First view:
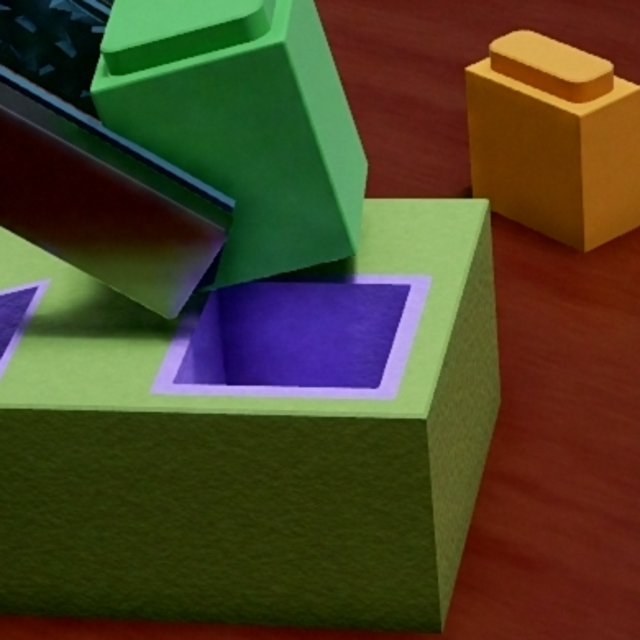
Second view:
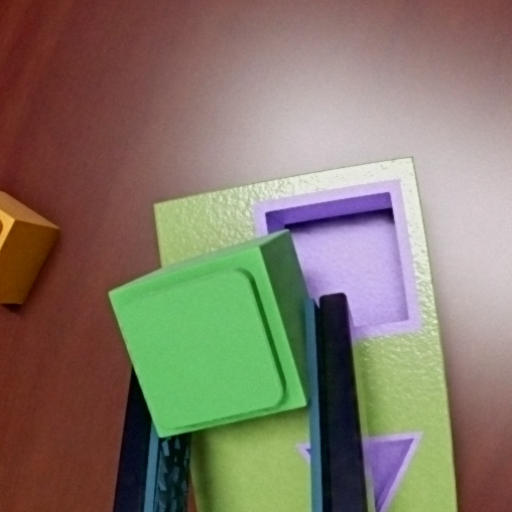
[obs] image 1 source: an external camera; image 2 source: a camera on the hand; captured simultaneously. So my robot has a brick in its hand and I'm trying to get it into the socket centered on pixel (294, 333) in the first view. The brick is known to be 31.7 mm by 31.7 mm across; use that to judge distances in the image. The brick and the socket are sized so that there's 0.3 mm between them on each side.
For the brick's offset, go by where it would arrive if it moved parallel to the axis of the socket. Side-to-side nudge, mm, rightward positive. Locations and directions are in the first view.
2.2 mm
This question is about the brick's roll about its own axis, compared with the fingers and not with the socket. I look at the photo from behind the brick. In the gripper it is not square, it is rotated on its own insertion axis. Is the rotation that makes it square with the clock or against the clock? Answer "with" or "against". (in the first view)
with
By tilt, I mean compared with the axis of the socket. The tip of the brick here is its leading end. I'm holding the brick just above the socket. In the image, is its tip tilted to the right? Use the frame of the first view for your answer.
Yes
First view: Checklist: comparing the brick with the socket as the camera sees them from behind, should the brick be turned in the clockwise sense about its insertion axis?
Yes
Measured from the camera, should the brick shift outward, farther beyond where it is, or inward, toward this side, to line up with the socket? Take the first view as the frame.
Inward
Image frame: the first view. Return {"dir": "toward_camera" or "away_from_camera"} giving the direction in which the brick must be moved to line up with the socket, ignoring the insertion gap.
{"dir": "toward_camera"}
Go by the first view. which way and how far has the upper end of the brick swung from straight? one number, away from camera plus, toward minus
+1.6°
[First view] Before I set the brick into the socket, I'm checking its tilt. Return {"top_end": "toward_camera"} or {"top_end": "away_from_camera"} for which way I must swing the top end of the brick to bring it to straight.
{"top_end": "toward_camera"}
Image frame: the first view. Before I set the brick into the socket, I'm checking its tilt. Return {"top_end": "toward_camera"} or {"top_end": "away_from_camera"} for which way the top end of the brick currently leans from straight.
{"top_end": "away_from_camera"}
